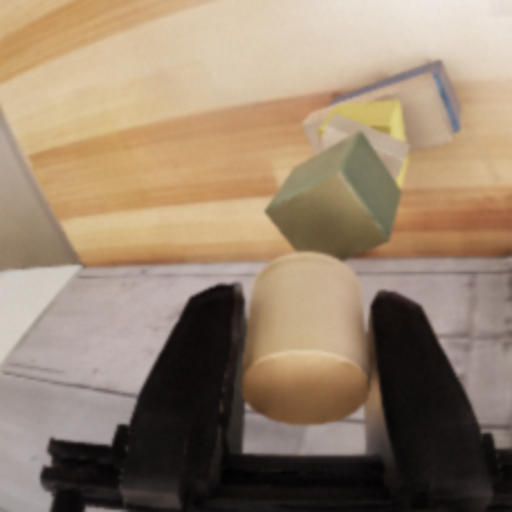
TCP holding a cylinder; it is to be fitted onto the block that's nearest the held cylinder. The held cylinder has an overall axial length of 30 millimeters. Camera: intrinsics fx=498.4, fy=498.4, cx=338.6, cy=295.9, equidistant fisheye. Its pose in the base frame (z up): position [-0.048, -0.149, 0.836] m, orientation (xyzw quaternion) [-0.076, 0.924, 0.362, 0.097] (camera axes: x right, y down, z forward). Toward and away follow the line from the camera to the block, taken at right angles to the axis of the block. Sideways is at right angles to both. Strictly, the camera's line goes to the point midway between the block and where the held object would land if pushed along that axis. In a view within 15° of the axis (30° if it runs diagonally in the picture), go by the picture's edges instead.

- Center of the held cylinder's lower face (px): (306, 293)
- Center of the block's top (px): (325, 226)
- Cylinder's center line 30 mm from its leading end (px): (305, 391)
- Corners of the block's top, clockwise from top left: (261, 211), (340, 170), (390, 242), (312, 274)
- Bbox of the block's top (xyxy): [261, 170, 390, 274]
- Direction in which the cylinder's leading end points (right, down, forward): [-0.03, -0.70, 0.71]
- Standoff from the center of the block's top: 30.8 mm
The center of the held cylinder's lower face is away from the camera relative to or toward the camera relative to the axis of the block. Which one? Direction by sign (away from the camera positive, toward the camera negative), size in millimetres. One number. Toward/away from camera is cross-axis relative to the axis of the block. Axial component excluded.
-1.6
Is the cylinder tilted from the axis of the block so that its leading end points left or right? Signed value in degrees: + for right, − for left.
-15
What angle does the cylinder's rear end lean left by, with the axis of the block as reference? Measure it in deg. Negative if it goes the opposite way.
-15
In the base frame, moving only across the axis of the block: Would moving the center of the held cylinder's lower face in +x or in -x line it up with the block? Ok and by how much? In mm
+x, 3.3 mm
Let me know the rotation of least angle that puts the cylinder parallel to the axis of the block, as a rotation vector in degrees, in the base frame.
[1, 15, 0]
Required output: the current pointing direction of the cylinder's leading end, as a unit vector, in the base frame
[0.27, -0.02, -0.96]
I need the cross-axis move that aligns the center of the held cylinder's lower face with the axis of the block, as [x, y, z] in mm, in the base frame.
[3.3, 0.7, 0.0]
